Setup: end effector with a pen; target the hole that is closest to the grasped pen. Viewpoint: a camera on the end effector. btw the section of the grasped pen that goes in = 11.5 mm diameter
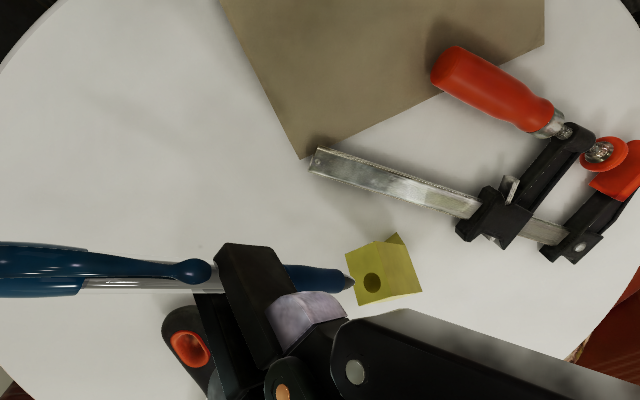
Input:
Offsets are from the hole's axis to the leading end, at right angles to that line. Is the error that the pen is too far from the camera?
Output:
No
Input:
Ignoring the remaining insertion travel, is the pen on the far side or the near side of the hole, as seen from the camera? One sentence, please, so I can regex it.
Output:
It is on the near side.
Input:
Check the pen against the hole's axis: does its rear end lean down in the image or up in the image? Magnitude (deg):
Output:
Up, 3°
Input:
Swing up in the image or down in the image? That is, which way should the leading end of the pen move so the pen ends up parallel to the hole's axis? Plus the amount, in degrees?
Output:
Up, 3°
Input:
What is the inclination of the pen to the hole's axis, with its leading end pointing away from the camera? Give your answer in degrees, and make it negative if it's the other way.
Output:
3
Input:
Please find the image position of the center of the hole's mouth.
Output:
(371, 282)
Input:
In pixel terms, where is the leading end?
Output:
(352, 281)
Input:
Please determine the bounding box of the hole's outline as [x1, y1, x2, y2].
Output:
[363, 272, 380, 293]
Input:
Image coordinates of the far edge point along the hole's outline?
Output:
(363, 283)
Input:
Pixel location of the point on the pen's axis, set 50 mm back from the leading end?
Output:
(285, 278)
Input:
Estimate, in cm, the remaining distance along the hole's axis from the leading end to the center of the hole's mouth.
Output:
2.98 cm
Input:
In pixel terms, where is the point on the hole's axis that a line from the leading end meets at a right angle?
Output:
(343, 284)
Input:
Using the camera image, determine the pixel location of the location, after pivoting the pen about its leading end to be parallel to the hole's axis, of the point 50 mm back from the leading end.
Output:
(280, 285)
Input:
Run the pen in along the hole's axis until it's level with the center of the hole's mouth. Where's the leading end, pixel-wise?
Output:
(380, 280)
